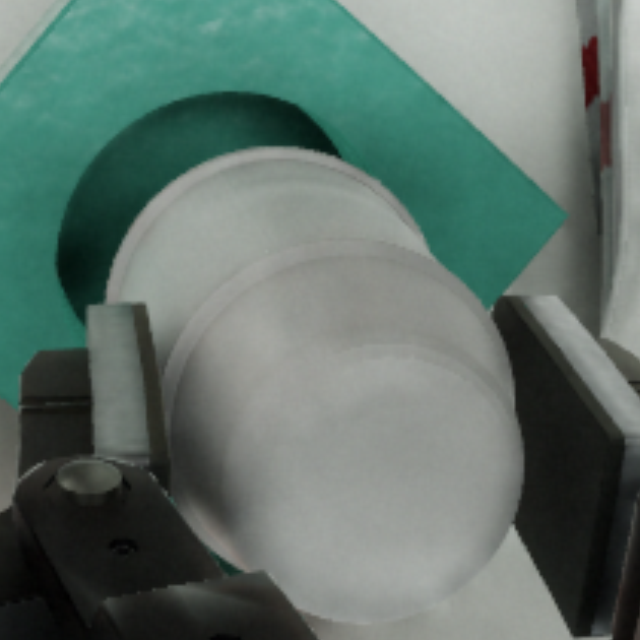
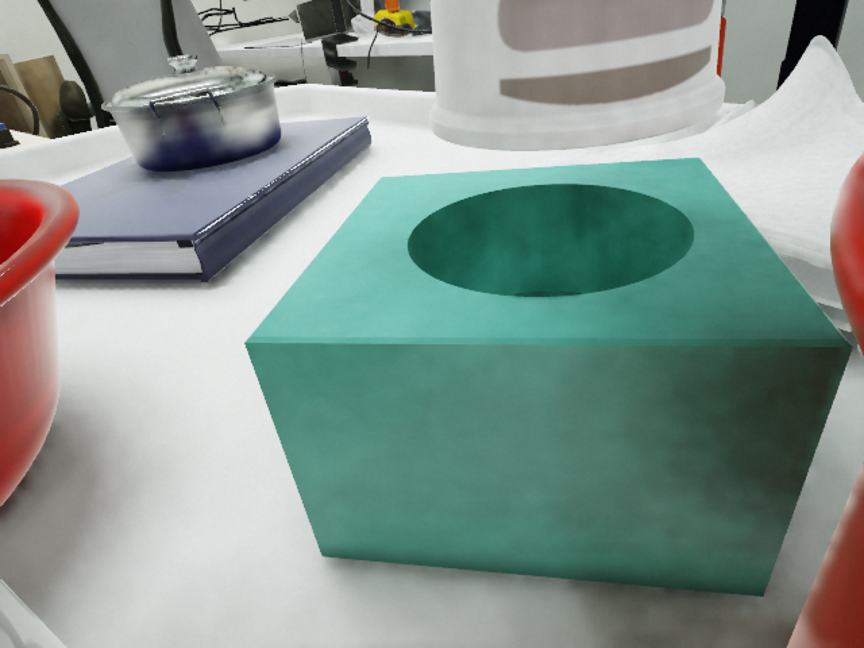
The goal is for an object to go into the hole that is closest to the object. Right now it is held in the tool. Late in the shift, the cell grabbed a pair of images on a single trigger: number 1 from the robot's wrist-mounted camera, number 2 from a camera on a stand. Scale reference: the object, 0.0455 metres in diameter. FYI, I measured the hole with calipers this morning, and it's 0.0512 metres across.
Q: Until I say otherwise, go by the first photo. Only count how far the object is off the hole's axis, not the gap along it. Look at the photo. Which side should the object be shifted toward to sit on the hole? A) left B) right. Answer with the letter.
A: A
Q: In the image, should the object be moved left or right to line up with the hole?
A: Left
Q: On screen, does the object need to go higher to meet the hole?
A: Yes
